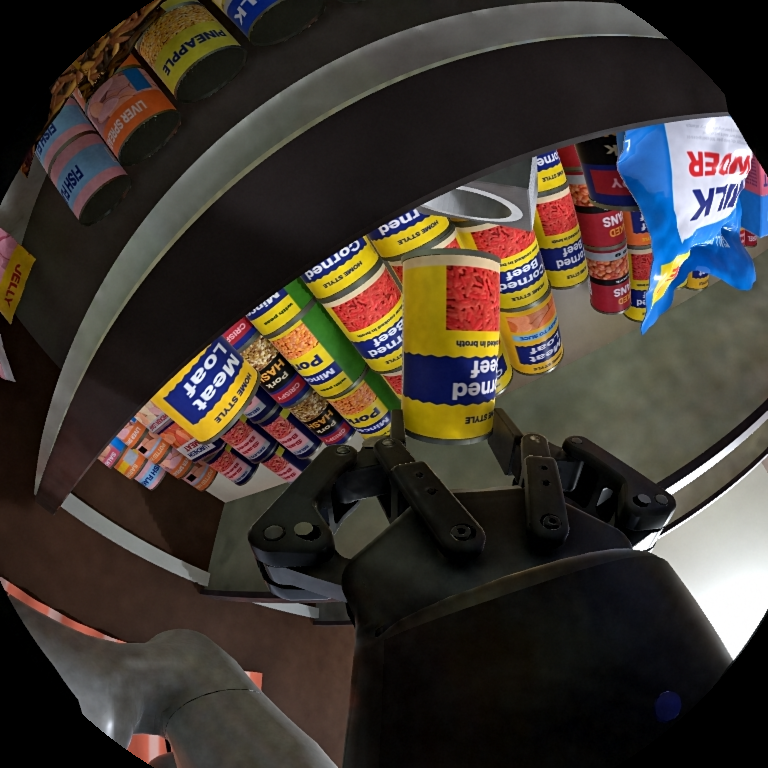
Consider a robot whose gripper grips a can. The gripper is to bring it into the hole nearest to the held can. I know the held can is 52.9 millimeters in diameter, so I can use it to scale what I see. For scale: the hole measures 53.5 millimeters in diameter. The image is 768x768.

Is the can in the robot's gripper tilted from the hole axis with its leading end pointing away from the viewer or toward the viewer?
away
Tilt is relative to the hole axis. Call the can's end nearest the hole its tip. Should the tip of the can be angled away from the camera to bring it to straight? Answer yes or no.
no
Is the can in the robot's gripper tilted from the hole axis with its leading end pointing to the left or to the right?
left
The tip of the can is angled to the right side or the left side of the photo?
It is angled to the left side.
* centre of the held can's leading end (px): [451, 259]
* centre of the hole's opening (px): [461, 204]
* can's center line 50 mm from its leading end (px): [450, 352]
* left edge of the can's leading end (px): [401, 259]
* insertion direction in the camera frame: [0.16, -0.92, -0.35]
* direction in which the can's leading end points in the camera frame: [0.00, -0.98, -0.21]
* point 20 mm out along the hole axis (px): [455, 238]
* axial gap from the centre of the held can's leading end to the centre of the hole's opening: 31.6 mm
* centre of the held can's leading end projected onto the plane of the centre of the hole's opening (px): [460, 204]
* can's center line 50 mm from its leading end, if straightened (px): [433, 348]
